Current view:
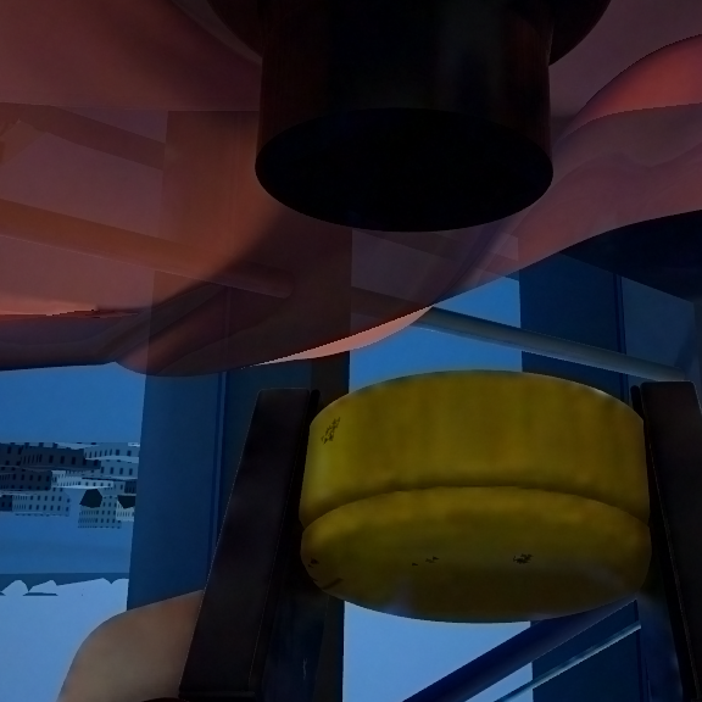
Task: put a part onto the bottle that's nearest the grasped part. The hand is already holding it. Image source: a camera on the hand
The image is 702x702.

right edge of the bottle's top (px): (554, 180)
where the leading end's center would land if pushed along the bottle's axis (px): (474, 238)
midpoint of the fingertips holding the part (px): (479, 436)
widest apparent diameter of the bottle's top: 299 px
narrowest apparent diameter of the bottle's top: 124 px
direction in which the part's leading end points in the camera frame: [0.01, -0.83, 0.56]
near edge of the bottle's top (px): (398, 106)

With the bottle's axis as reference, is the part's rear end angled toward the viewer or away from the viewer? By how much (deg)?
16.7° toward

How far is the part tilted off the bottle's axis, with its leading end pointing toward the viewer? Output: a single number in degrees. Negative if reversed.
-16.7
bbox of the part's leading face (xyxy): [306, 369, 649, 509]
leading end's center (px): (477, 450)

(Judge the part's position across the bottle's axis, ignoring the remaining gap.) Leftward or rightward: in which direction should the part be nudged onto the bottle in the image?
Leftward
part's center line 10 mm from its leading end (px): (477, 534)

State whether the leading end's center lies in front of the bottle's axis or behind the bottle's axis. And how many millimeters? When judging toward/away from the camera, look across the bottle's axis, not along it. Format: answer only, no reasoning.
17.9 mm behind

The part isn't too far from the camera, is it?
Yes, it is.
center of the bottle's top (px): (405, 179)

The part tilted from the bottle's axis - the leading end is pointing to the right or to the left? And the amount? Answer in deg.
1.1° right

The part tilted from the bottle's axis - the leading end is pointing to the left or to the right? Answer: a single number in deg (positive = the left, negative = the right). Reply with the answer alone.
-1.1
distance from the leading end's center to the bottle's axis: 19.7 mm
